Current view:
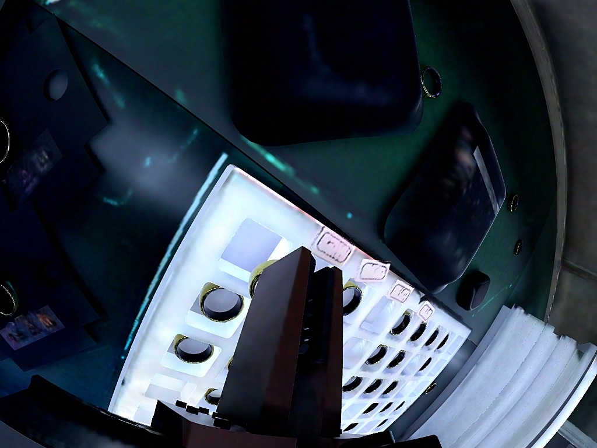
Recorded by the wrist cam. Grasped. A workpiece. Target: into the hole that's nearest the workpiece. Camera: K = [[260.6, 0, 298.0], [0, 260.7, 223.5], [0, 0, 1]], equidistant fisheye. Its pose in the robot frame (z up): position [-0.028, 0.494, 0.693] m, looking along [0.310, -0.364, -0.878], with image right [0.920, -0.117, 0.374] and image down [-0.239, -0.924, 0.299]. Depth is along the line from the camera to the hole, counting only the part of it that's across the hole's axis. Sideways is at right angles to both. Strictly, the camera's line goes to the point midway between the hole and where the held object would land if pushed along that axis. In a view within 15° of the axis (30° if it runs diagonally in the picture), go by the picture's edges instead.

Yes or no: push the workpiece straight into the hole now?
No. Tilt the workpiece's rear end 10° right, pivoting on its leading end. Shift the workpiece 1.4 mm left and 11.3 mm closer to the camera. Then slide it straight in.

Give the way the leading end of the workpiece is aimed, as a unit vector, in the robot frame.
[0.16, 0.07, -0.98]

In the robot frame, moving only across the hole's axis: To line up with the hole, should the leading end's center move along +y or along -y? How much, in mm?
10.5 mm +y

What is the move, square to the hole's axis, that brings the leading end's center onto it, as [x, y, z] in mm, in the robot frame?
[-4.5, 10.5, 0.0]

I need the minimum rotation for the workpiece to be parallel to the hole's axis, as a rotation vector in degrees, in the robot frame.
[-4, 9, 0]

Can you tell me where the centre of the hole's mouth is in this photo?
x=255, y=255

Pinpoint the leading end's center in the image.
x=273, y=280

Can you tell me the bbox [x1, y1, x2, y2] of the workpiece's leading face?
[248, 258, 298, 300]

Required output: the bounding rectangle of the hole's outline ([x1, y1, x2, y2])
[215, 216, 293, 288]

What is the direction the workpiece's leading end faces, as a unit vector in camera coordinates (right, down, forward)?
[-0.23, -0.40, 0.89]

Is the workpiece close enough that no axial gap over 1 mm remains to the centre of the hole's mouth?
no

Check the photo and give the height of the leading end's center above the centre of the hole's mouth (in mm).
9.1

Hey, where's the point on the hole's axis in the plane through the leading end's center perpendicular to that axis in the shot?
x=260, y=263

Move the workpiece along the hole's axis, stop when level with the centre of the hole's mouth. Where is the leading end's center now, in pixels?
x=268, y=271
